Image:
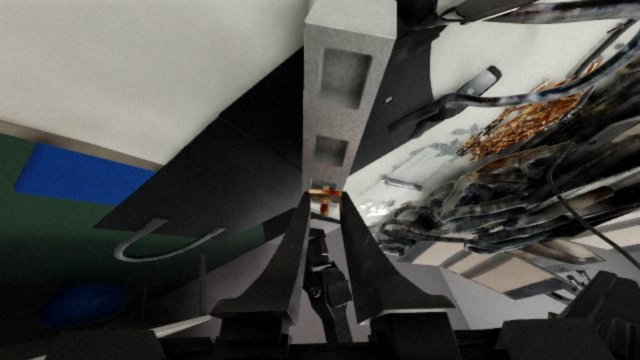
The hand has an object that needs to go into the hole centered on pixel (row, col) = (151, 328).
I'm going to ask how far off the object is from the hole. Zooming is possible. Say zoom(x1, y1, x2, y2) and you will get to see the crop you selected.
zoom(260, 60, 400, 200)
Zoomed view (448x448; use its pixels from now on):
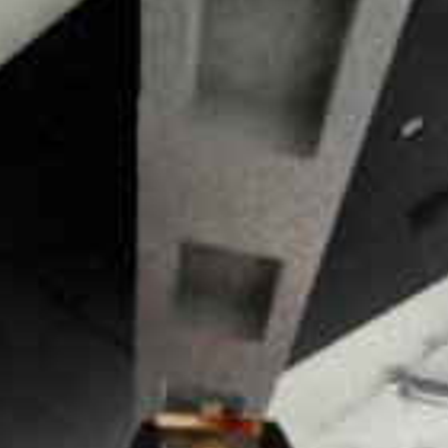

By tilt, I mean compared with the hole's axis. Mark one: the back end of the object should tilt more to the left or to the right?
left

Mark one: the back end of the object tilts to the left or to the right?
right

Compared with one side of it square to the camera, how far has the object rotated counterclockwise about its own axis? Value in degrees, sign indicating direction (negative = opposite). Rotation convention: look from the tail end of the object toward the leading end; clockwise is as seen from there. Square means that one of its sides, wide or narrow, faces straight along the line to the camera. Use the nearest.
+3

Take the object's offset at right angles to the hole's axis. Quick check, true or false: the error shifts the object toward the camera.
False

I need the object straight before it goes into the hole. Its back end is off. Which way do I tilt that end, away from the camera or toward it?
Toward the camera.

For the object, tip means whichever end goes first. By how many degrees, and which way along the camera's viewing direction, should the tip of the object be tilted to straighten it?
15° away from the camera

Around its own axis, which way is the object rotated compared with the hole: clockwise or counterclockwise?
Counterclockwise

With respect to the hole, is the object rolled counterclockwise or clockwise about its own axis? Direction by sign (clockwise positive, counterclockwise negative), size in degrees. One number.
-6

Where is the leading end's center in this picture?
(211, 405)

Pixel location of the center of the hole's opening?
(220, 294)

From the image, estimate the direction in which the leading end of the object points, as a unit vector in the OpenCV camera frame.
[0.08, -0.95, 0.30]

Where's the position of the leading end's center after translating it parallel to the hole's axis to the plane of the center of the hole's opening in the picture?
(224, 349)

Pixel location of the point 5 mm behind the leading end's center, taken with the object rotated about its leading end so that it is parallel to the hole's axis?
(207, 426)

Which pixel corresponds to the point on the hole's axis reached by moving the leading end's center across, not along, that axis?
(206, 353)

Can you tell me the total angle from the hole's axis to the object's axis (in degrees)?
17 degrees
